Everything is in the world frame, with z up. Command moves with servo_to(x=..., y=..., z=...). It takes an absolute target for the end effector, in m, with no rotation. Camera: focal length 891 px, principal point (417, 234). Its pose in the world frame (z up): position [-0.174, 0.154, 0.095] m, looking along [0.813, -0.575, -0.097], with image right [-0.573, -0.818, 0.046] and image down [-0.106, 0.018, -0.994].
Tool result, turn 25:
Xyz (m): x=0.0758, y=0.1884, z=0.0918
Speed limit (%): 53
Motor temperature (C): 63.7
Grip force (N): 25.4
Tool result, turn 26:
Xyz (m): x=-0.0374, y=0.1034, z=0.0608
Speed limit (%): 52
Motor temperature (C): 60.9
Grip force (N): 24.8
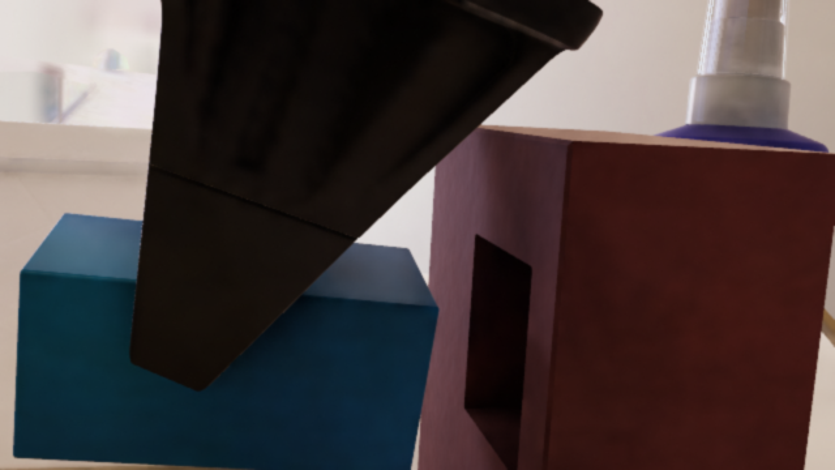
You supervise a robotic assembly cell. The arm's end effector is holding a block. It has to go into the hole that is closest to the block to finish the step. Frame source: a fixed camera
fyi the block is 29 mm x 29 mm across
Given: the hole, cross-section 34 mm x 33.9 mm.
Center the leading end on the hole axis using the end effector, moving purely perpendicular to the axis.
servo_to(x=-0.0373, y=0.1034, z=0.0625)
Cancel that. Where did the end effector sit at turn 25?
x=0.0758, y=0.1884, z=0.0918
